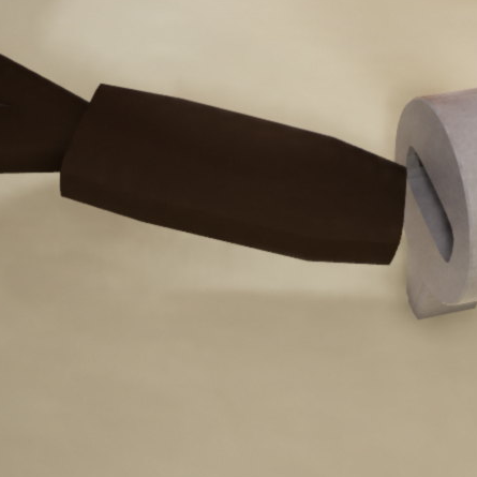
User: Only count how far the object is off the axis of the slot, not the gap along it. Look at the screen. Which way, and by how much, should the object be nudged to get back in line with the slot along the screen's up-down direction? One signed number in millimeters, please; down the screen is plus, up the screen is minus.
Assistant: -1.8 mm
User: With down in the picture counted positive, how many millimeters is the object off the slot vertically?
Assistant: 1.8 mm
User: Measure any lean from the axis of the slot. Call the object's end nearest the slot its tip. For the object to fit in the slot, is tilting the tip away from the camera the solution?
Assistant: Yes
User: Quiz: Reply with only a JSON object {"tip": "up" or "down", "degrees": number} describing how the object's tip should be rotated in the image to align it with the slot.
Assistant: {"tip": "up", "degrees": 22.3}
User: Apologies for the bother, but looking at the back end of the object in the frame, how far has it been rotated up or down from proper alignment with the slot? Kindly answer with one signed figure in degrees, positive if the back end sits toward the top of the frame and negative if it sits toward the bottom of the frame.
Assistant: +22.3°
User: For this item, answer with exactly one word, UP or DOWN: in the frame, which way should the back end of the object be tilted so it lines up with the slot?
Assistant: DOWN
